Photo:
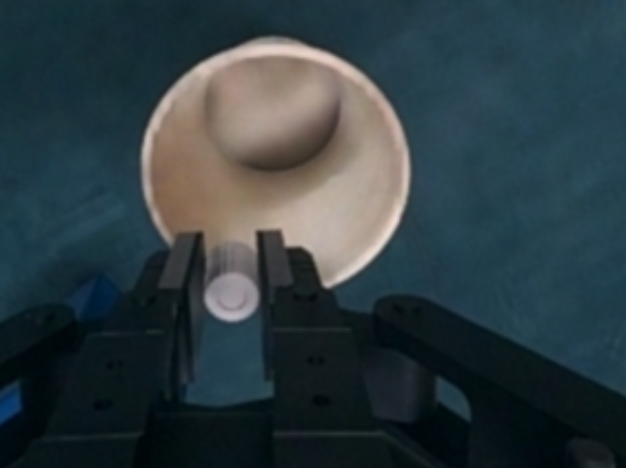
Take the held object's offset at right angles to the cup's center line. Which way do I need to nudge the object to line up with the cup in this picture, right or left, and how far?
Right, 11.2 mm
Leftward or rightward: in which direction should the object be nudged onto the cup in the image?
Rightward
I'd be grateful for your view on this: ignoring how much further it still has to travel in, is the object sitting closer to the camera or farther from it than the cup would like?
farther
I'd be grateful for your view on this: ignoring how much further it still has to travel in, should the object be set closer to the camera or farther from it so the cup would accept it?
closer
